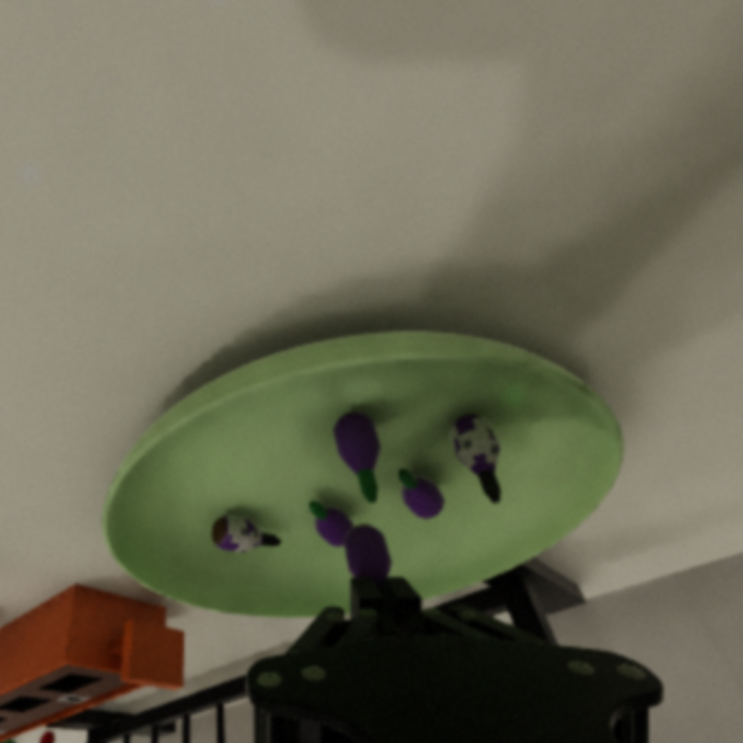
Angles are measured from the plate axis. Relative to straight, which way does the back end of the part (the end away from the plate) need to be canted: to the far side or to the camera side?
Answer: Far side
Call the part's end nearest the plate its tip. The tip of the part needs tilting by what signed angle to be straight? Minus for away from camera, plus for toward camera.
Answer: +7°
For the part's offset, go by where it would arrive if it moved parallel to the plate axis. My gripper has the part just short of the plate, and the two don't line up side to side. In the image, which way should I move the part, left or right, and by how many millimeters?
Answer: Left, 2 mm
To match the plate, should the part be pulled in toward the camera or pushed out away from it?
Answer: Pushed out
